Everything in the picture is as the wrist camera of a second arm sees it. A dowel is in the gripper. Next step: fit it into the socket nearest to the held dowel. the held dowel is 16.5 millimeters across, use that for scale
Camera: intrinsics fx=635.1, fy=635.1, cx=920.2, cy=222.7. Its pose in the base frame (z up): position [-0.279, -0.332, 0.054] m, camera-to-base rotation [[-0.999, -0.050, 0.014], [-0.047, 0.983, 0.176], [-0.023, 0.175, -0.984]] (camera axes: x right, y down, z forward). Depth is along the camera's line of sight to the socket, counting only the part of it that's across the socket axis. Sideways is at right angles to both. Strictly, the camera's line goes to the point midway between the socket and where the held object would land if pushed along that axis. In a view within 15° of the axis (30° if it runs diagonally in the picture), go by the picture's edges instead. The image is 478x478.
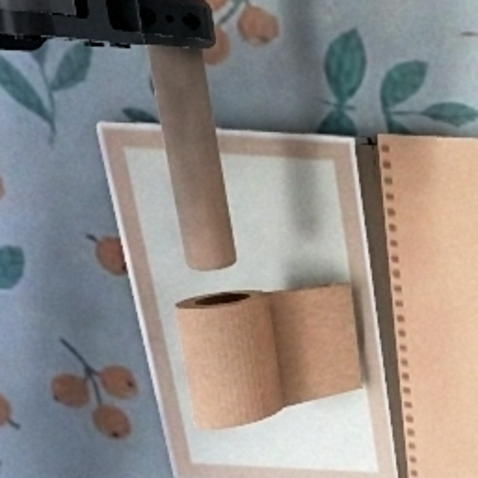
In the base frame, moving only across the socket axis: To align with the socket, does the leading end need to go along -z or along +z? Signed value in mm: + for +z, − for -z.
-2.1
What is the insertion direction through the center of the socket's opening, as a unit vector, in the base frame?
[0.00, 1.00, 0.00]
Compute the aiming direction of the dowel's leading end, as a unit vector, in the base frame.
[0.01, 1.00, -0.03]
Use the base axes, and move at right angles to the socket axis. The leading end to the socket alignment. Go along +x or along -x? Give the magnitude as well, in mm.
0.1 mm -x
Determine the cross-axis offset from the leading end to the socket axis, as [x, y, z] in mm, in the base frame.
[-0.1, 0.0, -2.1]
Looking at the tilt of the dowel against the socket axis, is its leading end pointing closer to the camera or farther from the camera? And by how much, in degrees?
2° farther
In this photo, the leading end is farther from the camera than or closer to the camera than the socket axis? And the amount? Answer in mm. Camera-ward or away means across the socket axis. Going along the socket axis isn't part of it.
Unclear from this view: probably between 5.0 mm closer and 11.0 mm farther. A closer look or another angle would help.
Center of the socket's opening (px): (223, 299)
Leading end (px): (213, 269)
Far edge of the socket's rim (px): (222, 294)
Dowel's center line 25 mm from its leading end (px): (204, 219)
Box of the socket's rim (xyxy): [194, 293, 250, 305]
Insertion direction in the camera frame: [-0.05, 0.98, 0.18]
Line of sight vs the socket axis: 77°
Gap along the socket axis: 15.4 mm
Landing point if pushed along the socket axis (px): (218, 300)
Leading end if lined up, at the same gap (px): (218, 268)
